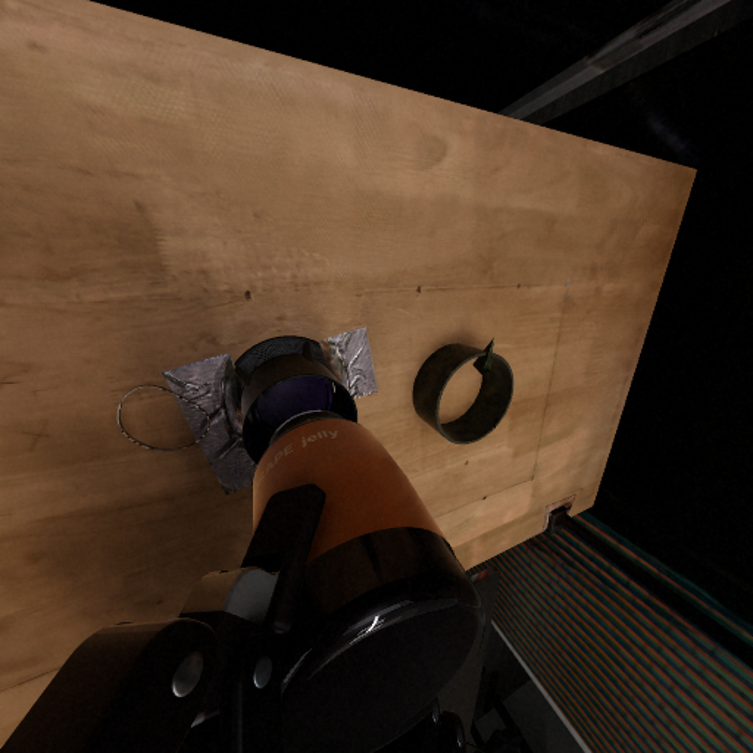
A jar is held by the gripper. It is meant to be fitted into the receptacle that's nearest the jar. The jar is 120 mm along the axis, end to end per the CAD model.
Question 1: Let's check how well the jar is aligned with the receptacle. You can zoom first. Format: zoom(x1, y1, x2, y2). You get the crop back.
zoom(90, 300, 540, 750)
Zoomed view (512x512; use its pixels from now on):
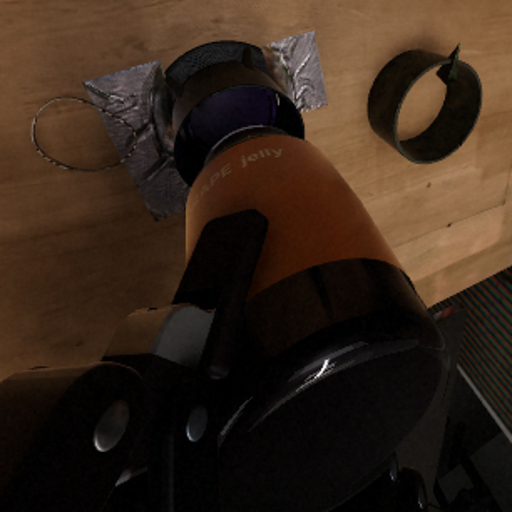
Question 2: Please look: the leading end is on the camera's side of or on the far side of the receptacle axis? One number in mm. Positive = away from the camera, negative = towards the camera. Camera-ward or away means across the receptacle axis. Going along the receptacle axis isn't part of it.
+3
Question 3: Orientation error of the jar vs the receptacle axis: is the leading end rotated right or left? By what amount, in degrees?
4° right
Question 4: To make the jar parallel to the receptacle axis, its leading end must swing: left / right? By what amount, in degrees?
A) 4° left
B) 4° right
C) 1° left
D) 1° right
A
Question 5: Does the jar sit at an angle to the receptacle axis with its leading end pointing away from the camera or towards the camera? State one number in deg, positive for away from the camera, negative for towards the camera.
-1
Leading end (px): (255, 170)
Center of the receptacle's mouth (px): (244, 146)
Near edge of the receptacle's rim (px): (222, 92)
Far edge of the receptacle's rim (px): (264, 191)
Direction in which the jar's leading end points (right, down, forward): [-0.36, -0.34, 0.87]
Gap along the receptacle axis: 24 mm
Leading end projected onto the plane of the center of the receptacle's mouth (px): (246, 150)
